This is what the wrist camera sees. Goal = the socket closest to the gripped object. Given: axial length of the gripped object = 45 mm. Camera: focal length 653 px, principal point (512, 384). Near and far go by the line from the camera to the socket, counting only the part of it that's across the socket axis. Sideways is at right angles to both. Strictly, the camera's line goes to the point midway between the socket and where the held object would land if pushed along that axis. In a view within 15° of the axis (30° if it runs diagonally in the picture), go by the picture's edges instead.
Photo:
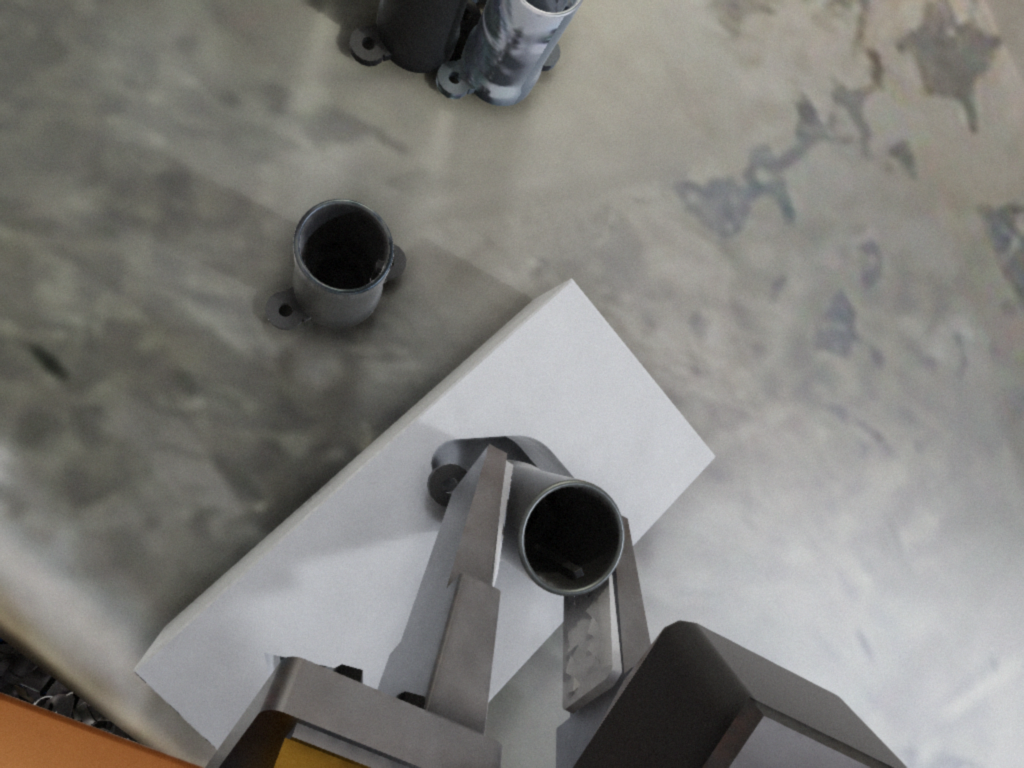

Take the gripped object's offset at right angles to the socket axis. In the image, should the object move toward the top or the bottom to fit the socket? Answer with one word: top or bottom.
top
